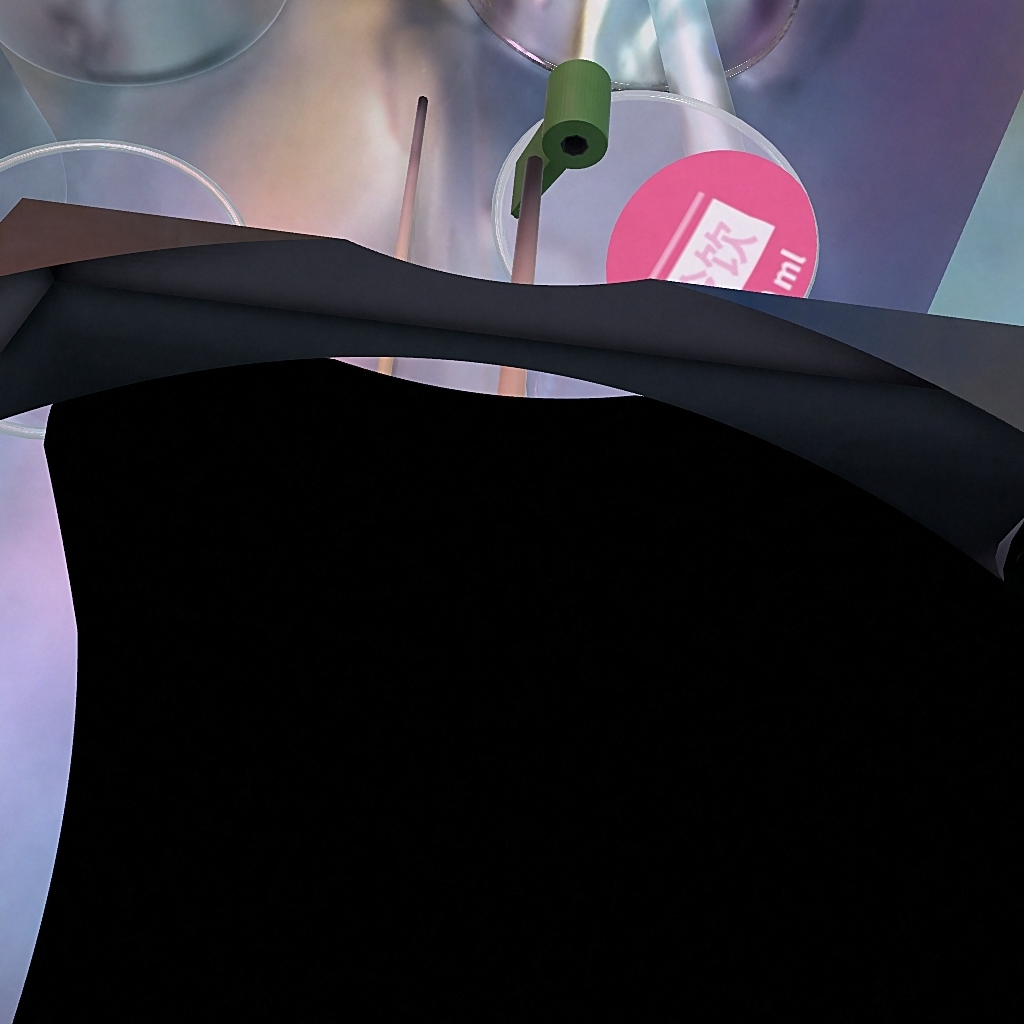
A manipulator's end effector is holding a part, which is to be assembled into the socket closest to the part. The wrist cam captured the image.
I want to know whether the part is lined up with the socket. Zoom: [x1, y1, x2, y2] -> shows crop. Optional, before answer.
[460, 110, 620, 270]
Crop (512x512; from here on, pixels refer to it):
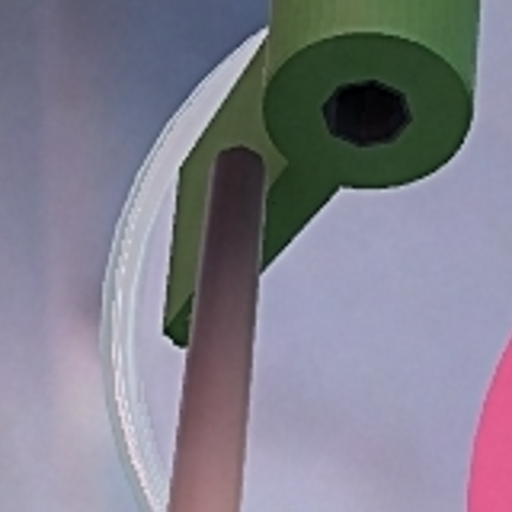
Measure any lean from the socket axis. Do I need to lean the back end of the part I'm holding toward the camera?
No.
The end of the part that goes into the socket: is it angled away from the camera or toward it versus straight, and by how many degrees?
Away from the camera, 19°
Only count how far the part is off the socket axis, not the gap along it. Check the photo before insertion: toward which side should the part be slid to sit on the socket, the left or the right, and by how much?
The right, 10 mm
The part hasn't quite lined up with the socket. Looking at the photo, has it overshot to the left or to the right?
It has overshot to the left.
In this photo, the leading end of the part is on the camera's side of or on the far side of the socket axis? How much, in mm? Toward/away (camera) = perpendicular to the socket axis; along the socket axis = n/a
Far side, 3 mm
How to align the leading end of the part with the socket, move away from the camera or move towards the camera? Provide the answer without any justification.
Towards
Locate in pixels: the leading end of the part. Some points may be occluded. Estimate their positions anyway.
(238, 172)
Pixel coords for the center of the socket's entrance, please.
(366, 114)
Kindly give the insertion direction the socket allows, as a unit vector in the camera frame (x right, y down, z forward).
[0.09, -0.95, 0.31]
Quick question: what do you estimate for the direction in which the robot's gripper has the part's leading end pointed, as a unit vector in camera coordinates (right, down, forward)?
[0.07, -0.80, 0.60]
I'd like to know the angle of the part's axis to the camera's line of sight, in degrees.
30°
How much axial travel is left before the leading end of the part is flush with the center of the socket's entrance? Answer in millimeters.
4 mm
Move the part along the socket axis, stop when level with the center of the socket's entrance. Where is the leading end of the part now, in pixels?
(242, 130)
